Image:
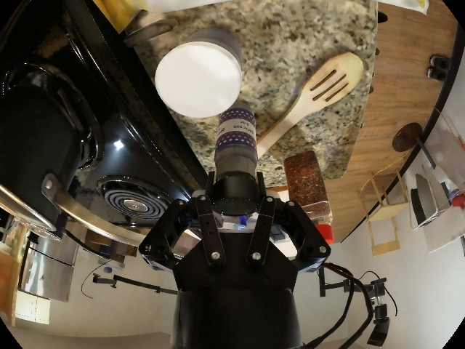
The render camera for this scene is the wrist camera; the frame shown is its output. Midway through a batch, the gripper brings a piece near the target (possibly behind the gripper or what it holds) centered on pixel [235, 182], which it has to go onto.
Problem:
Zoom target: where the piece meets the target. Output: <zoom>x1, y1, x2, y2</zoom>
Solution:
<zoom>180, 130, 280, 230</zoom>
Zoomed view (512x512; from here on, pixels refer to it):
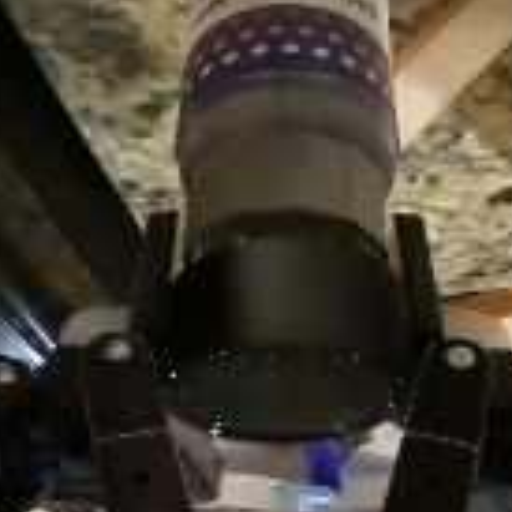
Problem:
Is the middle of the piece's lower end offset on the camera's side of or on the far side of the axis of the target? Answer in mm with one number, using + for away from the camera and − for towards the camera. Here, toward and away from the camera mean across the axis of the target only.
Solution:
1.5
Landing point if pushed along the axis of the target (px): (289, 273)
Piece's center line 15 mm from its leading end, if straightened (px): (286, 371)
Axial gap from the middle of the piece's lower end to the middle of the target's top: 5.8 mm
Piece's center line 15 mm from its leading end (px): (287, 372)
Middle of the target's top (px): (286, 268)
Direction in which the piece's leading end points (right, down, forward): [0.03, -0.83, 0.56]
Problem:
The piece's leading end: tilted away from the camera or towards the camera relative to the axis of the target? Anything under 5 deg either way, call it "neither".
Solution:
neither
